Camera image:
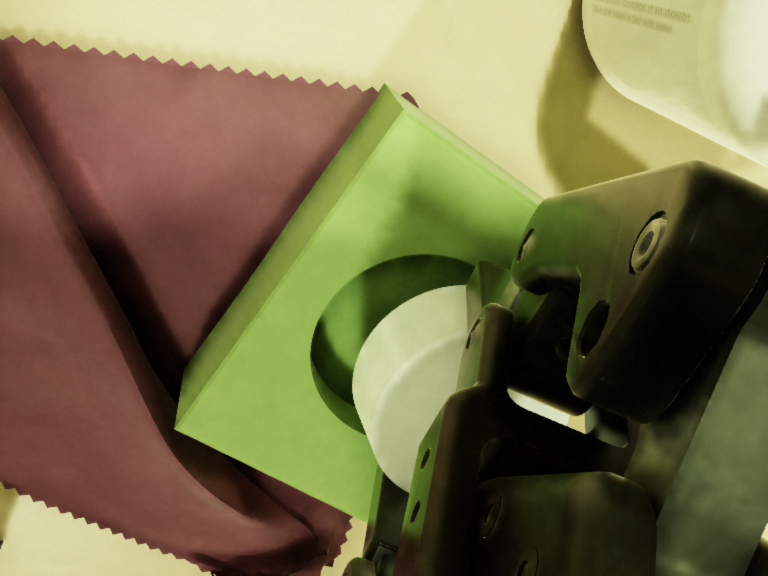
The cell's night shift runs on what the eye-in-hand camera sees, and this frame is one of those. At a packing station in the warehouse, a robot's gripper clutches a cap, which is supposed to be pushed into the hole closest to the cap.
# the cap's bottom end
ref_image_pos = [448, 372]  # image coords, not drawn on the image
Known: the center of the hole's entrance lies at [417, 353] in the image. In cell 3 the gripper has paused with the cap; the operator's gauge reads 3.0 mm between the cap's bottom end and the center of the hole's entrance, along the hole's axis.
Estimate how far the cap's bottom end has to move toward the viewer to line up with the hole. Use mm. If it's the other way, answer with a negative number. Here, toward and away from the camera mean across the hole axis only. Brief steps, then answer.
Leading end at [448, 372], hole at [417, 353]
Gap along the axis ≈ 3.0 mm
Pushed straight in, it lands at [445, 366]
Its miss has a component of 22.1 px away from the viewer
Scale that way ≈ 3.78 px/mm
Offset = 22.1 / 3.78 = 5.8 mm
So: +5.8

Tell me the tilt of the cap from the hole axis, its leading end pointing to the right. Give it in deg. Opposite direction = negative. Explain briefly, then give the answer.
Leading end at [448, 372]
10 mm back along its center line: [462, 397]
If it were straight, that would be at [457, 396]
The difference has a component of 4.1 px to the right
At about 4.66 px/mm, that's 4.1 / 4.66 = 0.9 mm
Its back end leans asin(0.9 / 10) = 5° that way, so its leading end points to the left
So: -5

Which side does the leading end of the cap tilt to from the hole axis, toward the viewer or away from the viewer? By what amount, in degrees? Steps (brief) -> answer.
Leading end at [448, 372]
10 mm back along its center line: [462, 397]
If it were straight, that would be at [457, 396]
The difference has a component of 3.3 px away from the viewer
At about 3.89 px/mm, that's 3.3 / 3.89 = 0.8 mm
Its back end leans asin(0.8 / 10) = 5° that way, so its leading end points toward the viewer
So: Toward, 5°
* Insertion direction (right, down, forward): [-0.14, -0.41, 0.90]
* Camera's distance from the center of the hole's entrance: 18.6 cm
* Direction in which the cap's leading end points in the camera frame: [-0.25, -0.44, 0.86]
